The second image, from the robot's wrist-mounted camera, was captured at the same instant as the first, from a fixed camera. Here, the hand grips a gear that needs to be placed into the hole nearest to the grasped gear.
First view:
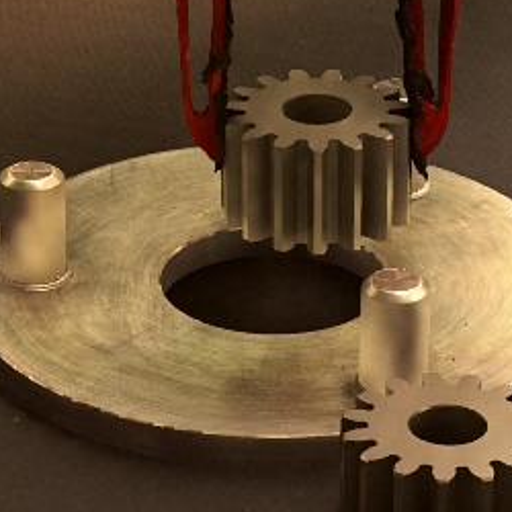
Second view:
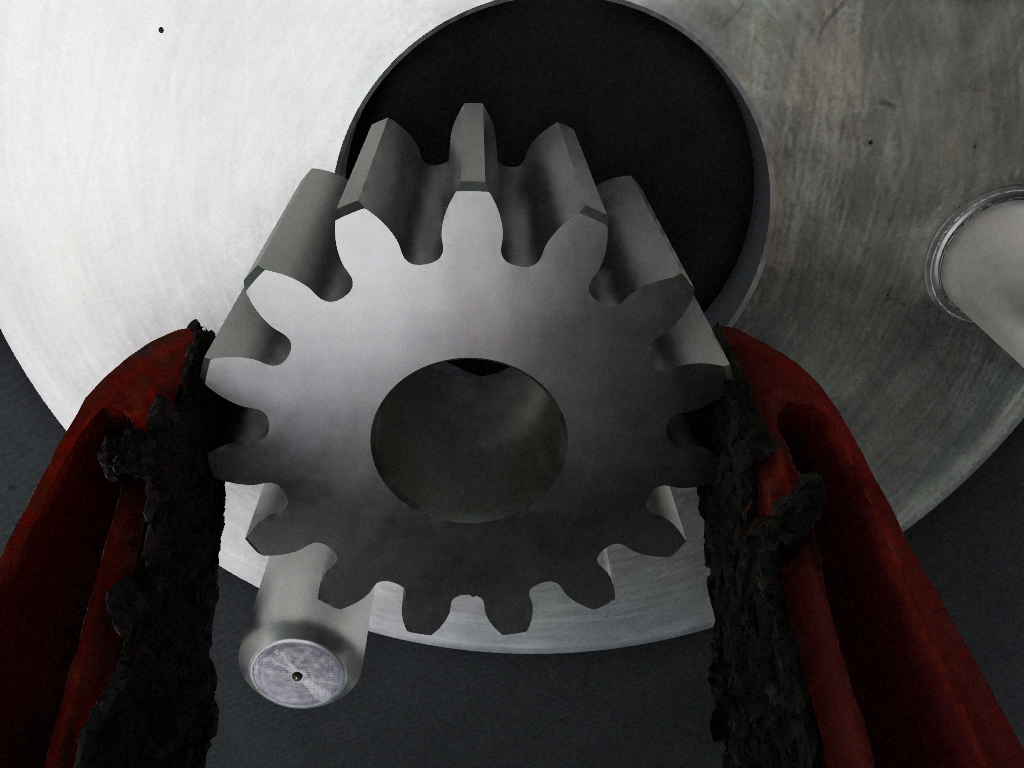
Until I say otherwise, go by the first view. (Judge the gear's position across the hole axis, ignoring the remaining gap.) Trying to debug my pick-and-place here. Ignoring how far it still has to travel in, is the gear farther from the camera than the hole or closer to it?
Farther
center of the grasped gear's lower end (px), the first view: (316, 211)
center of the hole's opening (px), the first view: (273, 277)
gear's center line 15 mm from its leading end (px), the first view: (316, 150)
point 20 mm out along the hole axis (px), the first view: (274, 198)
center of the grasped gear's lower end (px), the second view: (471, 311)
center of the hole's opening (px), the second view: (554, 230)
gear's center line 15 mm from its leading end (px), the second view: (470, 382)
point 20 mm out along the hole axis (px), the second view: (566, 301)
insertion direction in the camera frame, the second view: [-0.02, -0.49, 0.87]
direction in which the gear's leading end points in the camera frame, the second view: [-0.03, -0.49, 0.87]
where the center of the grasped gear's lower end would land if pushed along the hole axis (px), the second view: (473, 257)
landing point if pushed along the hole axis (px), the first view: (315, 270)
